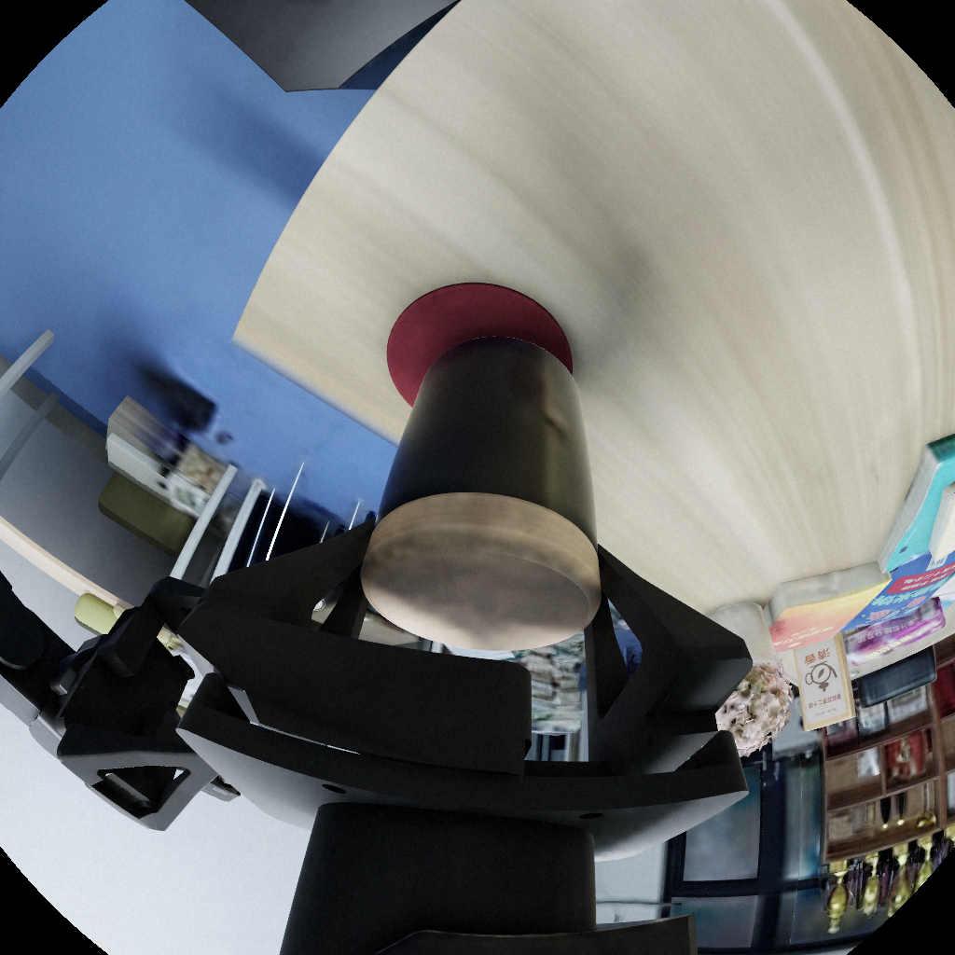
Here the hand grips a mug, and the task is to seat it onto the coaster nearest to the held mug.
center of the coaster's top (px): (478, 369)
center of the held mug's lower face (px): (499, 409)
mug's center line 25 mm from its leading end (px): (496, 443)
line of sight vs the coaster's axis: 36 degrees
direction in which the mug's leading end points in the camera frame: [0.10, -0.72, 0.69]
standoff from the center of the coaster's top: 15.9 mm
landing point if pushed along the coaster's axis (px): (501, 388)
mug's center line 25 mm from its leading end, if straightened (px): (495, 446)
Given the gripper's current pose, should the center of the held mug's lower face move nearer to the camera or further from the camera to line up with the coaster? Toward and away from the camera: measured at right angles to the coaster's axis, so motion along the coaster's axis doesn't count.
nearer
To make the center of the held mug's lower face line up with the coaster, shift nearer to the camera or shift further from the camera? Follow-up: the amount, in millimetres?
10.3 mm nearer
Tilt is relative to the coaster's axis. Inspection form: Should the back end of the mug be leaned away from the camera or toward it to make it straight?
The back end should be leaned 5° away from the camera.
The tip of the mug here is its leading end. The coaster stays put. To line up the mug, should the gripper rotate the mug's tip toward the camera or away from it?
Rotate the tip 5° toward the camera.
